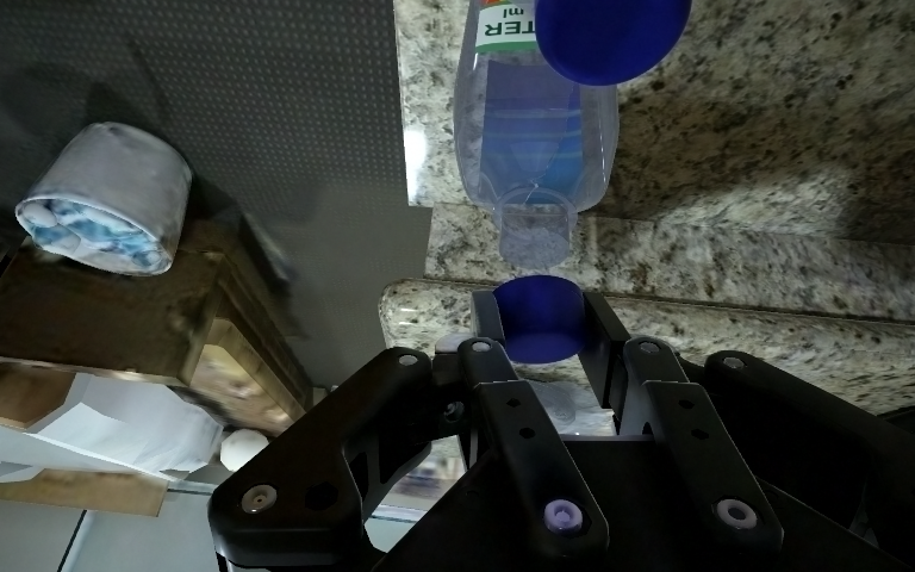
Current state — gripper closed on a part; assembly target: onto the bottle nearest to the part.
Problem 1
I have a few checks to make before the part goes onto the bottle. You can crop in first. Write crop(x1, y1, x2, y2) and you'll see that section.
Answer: crop(400, 160, 640, 400)
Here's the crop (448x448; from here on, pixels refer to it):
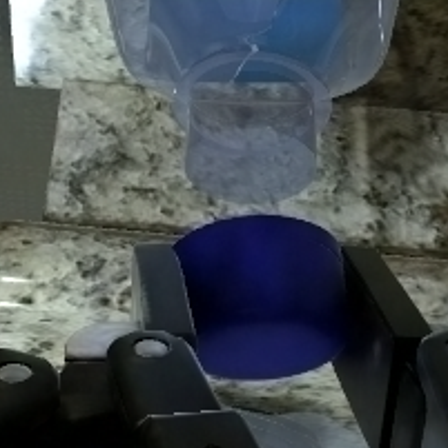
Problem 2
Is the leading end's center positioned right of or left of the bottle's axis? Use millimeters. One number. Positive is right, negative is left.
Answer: +1
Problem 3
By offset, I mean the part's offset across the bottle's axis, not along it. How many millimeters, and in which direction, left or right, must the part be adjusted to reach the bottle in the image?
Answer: 1 mm, left
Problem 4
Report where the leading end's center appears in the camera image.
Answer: (252, 258)
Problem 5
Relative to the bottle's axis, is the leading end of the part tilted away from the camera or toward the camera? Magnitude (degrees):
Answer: away, 1°
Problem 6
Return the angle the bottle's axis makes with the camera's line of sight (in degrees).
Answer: 56°
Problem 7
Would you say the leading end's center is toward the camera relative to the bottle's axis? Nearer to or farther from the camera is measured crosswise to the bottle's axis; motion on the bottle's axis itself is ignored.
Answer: yes
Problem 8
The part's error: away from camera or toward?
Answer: Toward the camera.
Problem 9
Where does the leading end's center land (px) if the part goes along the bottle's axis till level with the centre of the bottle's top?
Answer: (253, 161)
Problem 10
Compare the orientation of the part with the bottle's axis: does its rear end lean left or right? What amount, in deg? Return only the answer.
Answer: right, 5°
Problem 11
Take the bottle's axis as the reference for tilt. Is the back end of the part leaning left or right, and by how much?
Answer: Right, 5°
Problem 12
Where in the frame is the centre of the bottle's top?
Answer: (249, 168)
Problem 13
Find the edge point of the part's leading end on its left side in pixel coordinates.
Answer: (165, 263)
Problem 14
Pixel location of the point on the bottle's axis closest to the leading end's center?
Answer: (248, 265)
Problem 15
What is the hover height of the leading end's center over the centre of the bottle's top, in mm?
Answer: 21 mm
